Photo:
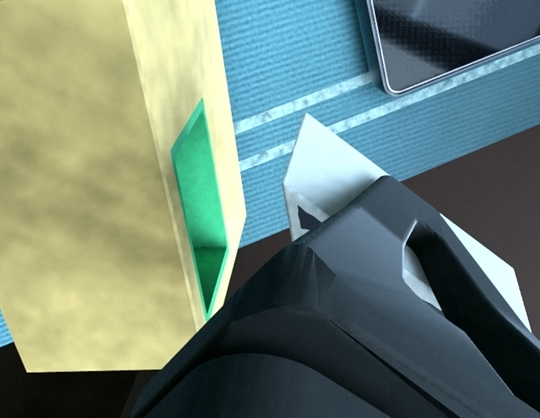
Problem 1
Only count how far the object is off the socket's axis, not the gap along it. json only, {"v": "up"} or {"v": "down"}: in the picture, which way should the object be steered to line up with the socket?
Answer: {"v": "up"}
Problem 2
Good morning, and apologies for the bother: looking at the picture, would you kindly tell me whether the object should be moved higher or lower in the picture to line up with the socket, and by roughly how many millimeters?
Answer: Higher, by 7.2 mm
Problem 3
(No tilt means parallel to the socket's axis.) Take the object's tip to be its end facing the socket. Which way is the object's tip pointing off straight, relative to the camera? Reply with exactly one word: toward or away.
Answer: away
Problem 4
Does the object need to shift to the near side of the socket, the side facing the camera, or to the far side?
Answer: far
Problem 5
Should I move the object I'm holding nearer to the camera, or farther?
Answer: I should move it farther.
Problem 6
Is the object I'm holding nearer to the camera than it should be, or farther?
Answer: It's nearer than it should be.
